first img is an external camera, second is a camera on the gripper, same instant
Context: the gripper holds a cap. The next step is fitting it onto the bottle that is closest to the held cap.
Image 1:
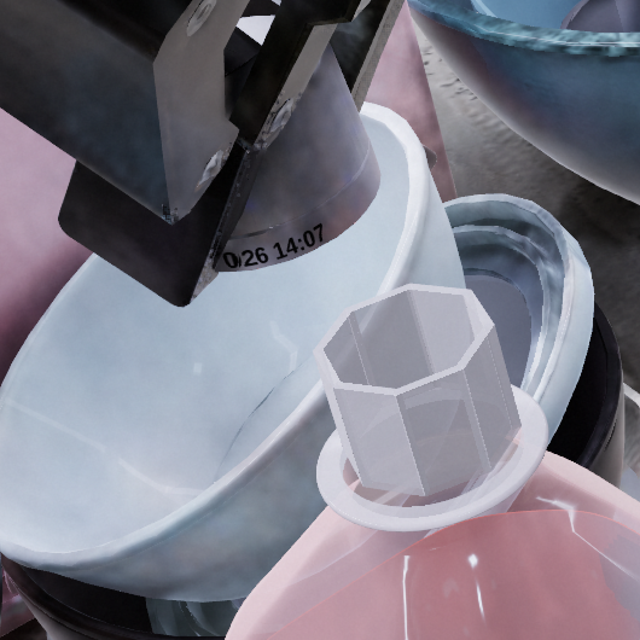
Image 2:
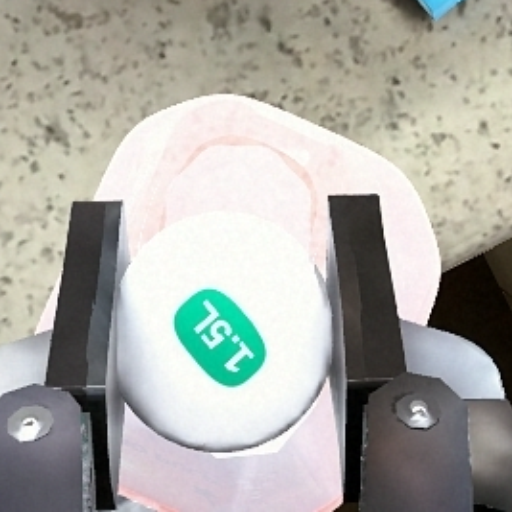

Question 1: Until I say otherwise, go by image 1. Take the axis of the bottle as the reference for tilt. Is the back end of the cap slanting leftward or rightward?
It slants leftward.
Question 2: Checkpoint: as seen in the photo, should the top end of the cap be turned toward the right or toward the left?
right
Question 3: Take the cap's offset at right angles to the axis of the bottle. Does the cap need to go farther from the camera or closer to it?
Closer to the camera, by 7 mm.
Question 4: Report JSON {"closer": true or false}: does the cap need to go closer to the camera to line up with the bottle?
{"closer": true}
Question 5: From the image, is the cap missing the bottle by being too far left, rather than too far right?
Yes
